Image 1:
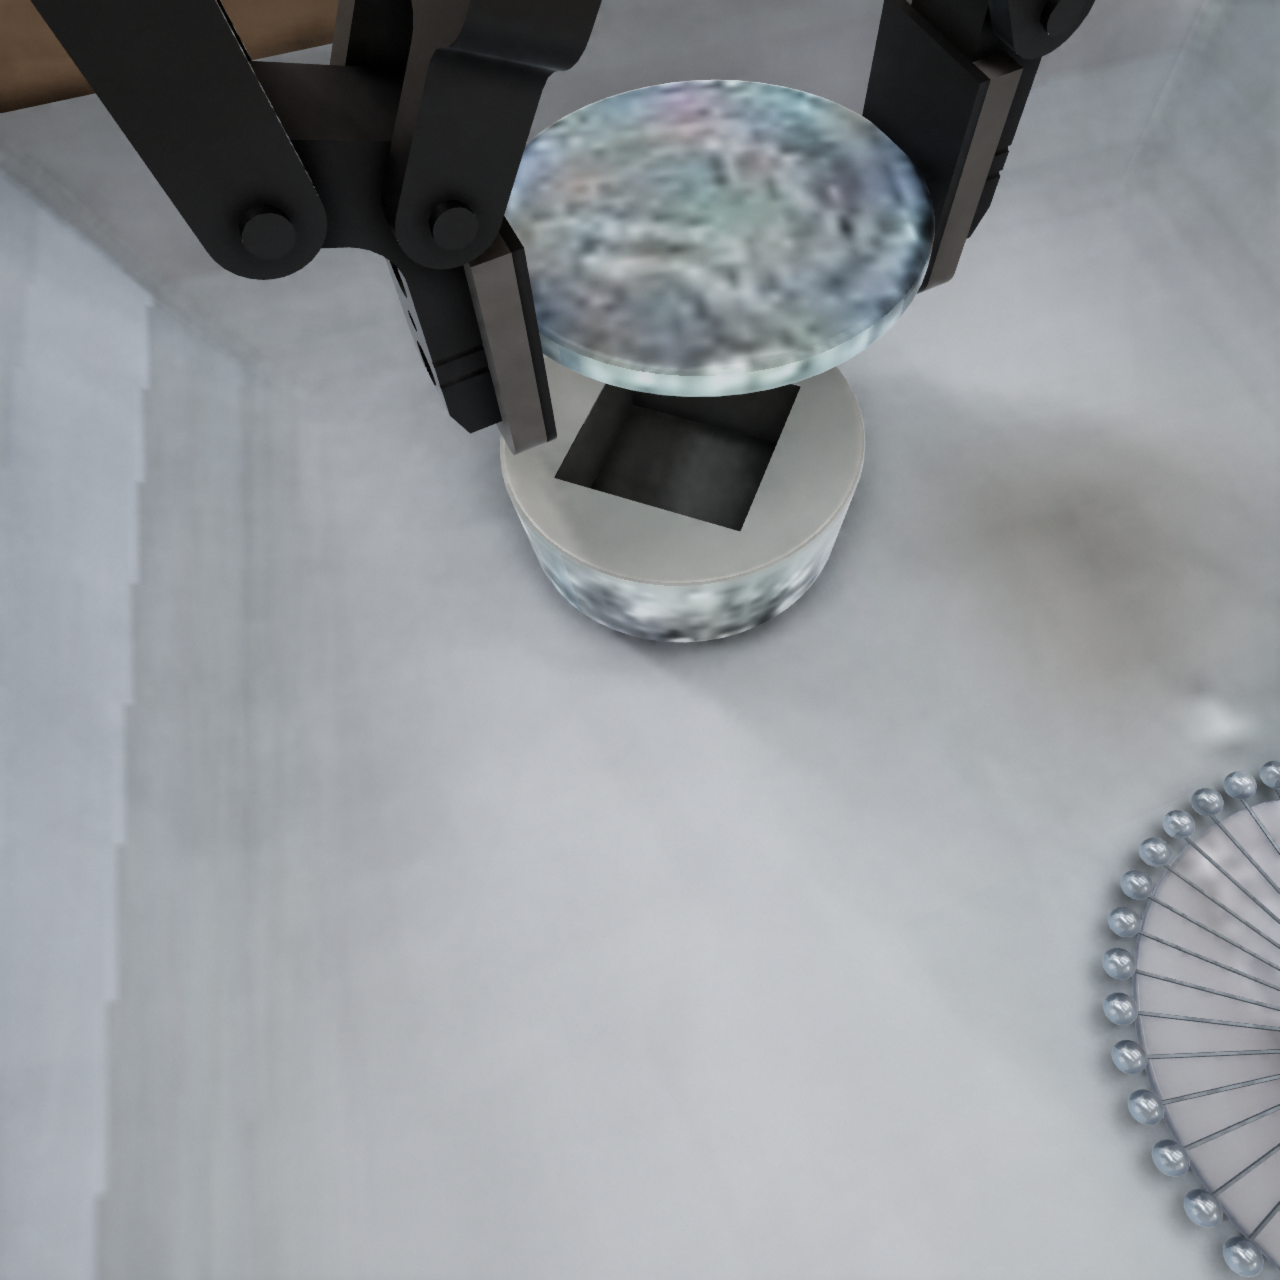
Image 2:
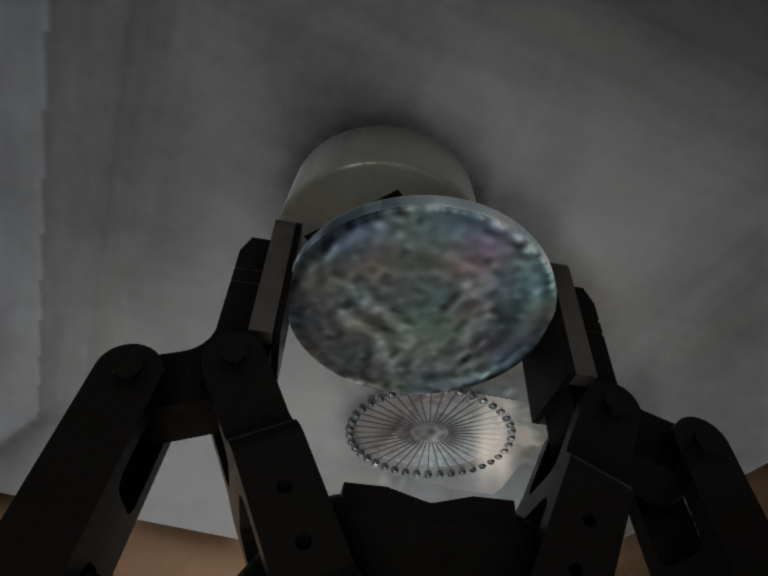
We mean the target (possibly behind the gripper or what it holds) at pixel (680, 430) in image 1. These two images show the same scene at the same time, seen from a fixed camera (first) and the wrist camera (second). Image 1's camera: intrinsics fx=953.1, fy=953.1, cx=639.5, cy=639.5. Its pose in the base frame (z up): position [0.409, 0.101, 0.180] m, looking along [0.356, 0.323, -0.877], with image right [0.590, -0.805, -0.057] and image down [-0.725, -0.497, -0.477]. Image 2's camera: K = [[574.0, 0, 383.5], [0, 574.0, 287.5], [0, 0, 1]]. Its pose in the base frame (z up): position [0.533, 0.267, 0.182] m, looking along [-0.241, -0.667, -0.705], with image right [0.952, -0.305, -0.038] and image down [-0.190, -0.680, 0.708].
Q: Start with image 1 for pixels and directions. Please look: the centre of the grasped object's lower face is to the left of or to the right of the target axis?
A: Right
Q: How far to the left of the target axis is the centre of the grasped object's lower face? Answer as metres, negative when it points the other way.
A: -0.004
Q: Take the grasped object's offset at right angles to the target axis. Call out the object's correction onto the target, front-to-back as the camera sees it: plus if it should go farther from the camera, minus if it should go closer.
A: -13 mm
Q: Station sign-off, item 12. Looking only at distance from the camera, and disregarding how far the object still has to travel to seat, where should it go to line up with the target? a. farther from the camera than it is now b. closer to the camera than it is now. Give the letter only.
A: b
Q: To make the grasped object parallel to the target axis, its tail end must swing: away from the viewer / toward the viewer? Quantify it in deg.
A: 1° toward
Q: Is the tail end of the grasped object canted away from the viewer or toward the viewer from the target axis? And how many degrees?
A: 1° away
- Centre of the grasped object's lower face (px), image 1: (703, 237)
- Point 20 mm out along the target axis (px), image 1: (677, 339)
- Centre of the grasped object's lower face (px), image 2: (419, 302)
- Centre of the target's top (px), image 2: (379, 251)
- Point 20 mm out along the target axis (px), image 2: (376, 301)
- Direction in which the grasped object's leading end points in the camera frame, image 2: [0.02, -0.70, 0.72]
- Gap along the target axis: 0.027 m
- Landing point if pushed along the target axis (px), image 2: (418, 231)
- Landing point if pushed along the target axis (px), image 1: (703, 371)
